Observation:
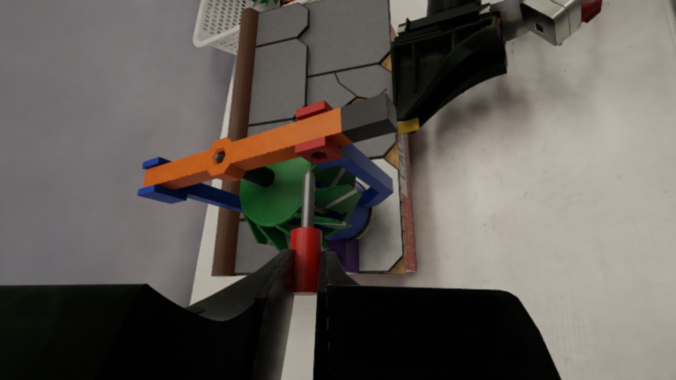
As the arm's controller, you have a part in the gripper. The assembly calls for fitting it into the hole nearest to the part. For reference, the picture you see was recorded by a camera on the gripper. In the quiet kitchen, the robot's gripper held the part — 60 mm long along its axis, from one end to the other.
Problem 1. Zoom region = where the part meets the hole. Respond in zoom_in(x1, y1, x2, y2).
zoom_in(260, 120, 370, 230)
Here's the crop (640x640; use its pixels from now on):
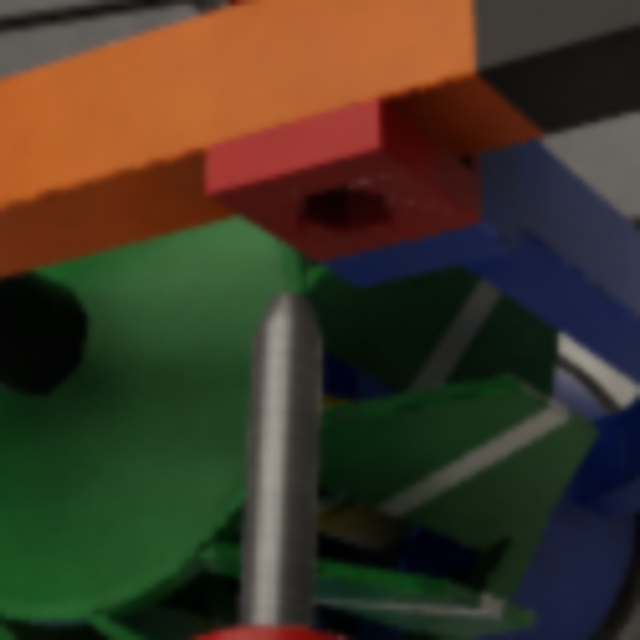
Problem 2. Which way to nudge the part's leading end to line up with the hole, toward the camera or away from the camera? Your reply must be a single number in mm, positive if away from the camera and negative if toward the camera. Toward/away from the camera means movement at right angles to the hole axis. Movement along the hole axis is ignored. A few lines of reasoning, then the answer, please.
Leading end at (289, 298), hole at (344, 209)
Gap along the axis ≈ 8.8 mm
Pushed straight in, it lands at (289, 205)
Its miss has a component of 3.8 px toward the camera
Scale that way ≈ 4.6 px/mm
Offset = 3.8 / 4.6 = 0.8 mm
Answer: 0.8
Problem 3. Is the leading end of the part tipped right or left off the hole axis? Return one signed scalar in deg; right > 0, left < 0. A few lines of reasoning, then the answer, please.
Leading end at (289, 298)
30 mm back along its center line: (275, 627)
If it were straight, that would be at (288, 637)
The difference has a component of 12.3 px left
At about 12.27 px/mm, that's 12.3 / 12.27 = 1.0 mm
Its back end leans asin(1.0 / 30) = 2° that way, so its leading end points right
Answer: 2
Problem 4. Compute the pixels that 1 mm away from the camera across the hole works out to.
4.6
